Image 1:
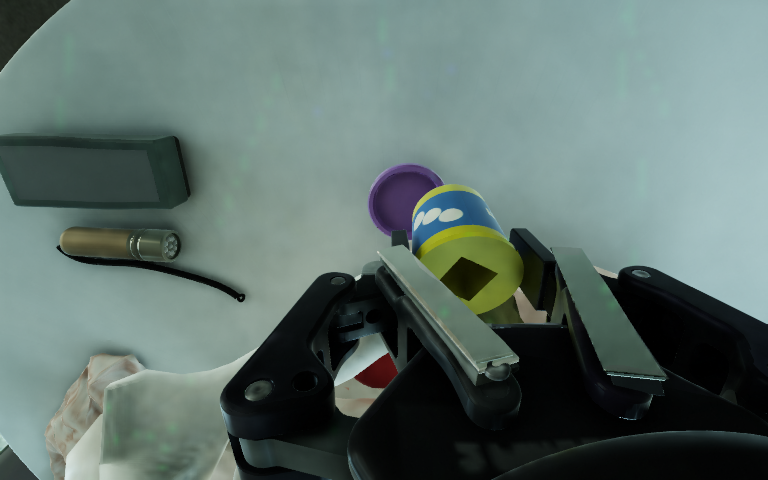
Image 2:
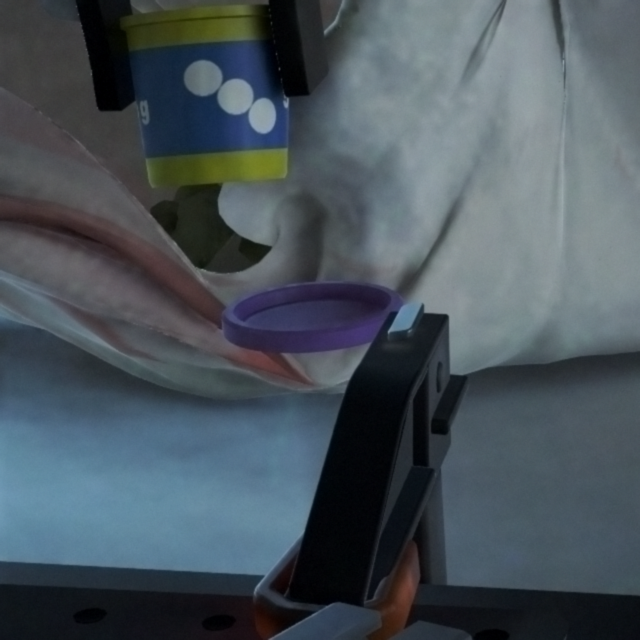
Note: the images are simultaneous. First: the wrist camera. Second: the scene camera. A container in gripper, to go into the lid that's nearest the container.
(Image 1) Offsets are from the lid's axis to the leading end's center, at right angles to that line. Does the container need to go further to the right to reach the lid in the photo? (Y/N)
N
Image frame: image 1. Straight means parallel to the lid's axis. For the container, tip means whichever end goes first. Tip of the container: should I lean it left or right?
Right.
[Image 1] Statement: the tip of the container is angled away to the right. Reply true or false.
false
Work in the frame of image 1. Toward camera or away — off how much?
6 mm toward the camera.
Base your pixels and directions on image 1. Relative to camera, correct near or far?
Far
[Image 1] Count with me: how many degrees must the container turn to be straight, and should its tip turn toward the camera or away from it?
13 degrees, away from the camera.
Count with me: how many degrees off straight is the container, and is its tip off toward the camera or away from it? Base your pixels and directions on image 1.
13 degrees, toward the camera.
